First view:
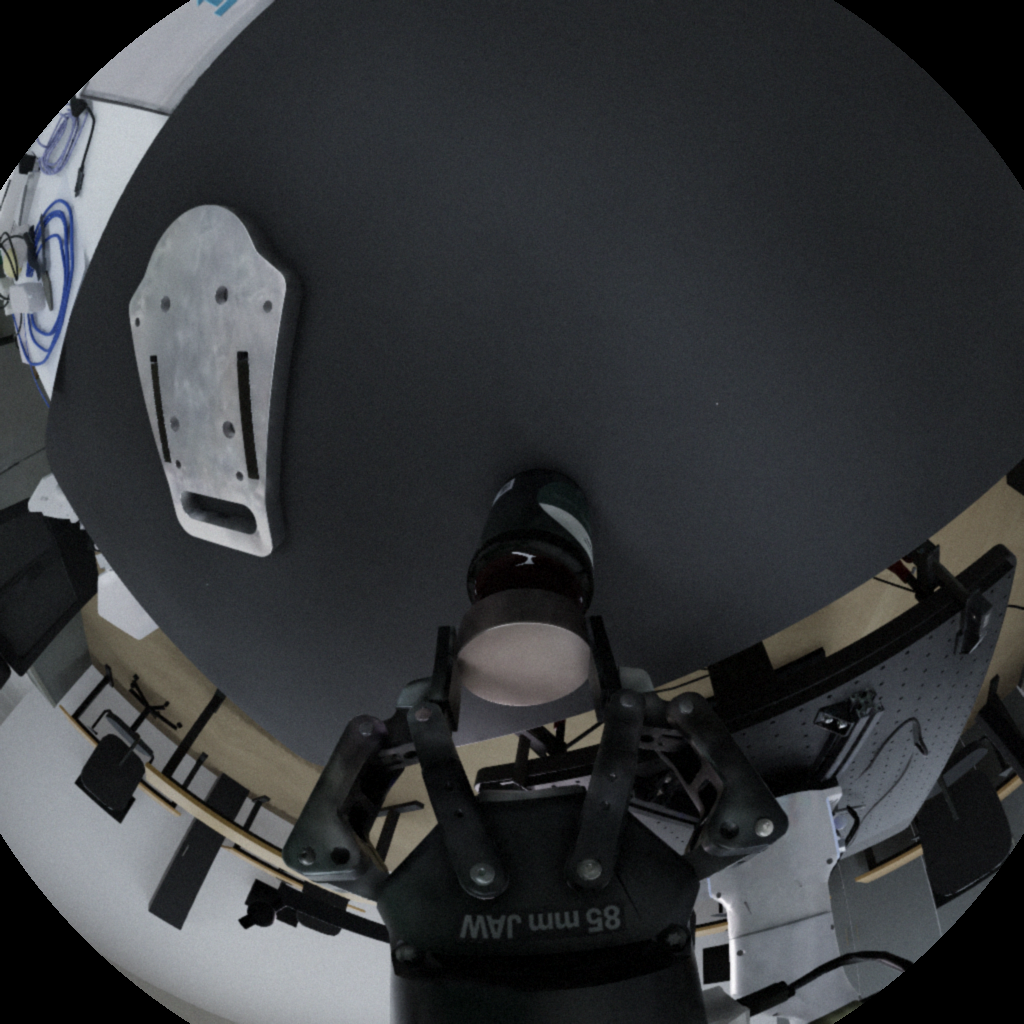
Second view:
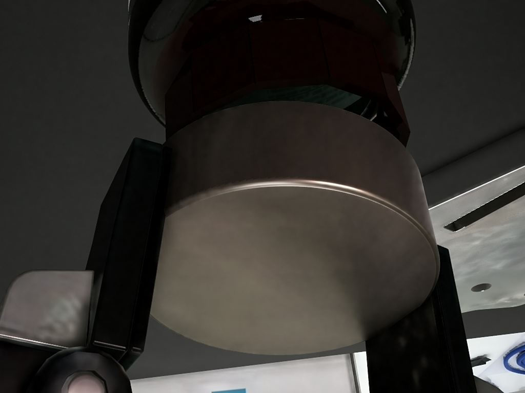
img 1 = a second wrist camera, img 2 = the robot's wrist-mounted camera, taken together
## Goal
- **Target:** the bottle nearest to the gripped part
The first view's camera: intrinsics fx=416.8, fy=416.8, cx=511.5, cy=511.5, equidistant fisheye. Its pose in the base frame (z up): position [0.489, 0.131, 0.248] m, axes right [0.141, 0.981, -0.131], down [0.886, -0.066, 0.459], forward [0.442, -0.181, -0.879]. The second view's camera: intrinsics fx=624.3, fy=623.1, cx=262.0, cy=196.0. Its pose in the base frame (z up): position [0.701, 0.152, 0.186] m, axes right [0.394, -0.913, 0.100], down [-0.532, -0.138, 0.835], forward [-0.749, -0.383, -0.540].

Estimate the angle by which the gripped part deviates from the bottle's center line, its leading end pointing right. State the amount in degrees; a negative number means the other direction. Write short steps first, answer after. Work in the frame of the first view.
Leading end at (523, 635)
10 mm back along its center line: (524, 654)
If it were straight, that would be at (520, 652)
The difference has a component of 4.0 px right
At about 2.49 px/mm, that's 4.0 / 2.49 = 1.6 mm
Its back end leans asin(1.6 / 10) = 9° that way, so its leading end points left
So: -9

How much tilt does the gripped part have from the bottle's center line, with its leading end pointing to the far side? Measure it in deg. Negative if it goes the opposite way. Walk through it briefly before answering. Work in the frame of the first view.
Leading end at (523, 635)
10 mm back along its center line: (524, 654)
If it were straight, that would be at (520, 652)
The difference has a component of 0.8 px to the far side
At about 1.66 px/mm, that's 0.8 / 1.66 = 0.5 mm
Its back end leans asin(0.5 / 10) = 3° that way, so its leading end points to the near side
So: -3

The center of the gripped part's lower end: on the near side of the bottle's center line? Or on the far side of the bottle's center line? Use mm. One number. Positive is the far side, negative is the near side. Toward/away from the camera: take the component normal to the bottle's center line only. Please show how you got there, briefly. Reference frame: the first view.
The first view: leading end at (523, 635), bottle at (523, 628)
The second view: leading end at (280, 207), bottle at (288, 161)
Let g be the gap along the axis, d the offset away from the first view's camera, and s the offset to the right in the first view
s ≈ 0.4 mm
In the first view it looks 3.3 mm out along the axis: 0.69 g + 0.72 d = 3.3
In the second view it looks 8.5 mm out along the axis: 0.81 g - 0.42 d - 0.41 s = 8.5
Solving: g = 8.7 mm, d = -3.8 mm
So: -3.8
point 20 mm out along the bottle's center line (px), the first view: (517, 661)
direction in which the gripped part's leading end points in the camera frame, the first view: [-0.02, -0.52, 0.85]
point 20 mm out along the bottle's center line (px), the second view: (302, 250)
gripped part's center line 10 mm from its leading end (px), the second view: (281, 248)
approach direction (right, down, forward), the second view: [-0.10, -0.84, 0.54]
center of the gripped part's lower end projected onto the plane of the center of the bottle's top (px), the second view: (275, 170)
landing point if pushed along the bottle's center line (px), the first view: (525, 622)

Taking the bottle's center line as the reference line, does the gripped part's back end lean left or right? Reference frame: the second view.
left
